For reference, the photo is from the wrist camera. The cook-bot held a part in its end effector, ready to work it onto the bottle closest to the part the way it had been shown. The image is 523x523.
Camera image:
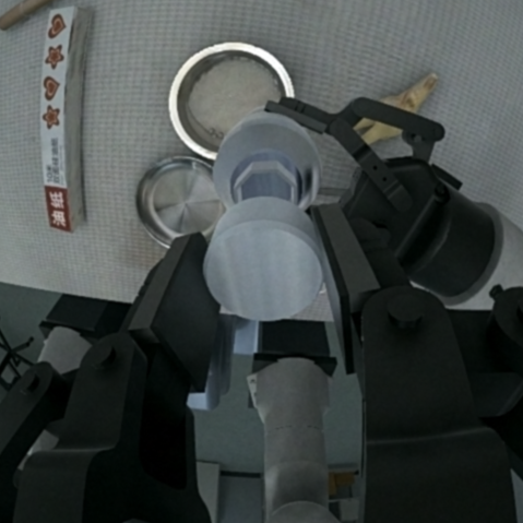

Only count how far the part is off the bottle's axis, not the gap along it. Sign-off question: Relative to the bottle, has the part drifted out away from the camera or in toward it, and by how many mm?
Out away from the camera, 2 mm
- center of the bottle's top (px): (265, 199)
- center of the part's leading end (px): (265, 246)
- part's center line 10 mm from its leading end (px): (264, 264)
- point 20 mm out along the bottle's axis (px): (265, 222)
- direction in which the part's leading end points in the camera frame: [0.00, -0.56, 0.83]
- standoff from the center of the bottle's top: 31 mm
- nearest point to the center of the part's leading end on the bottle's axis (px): (264, 239)
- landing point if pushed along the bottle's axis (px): (266, 205)
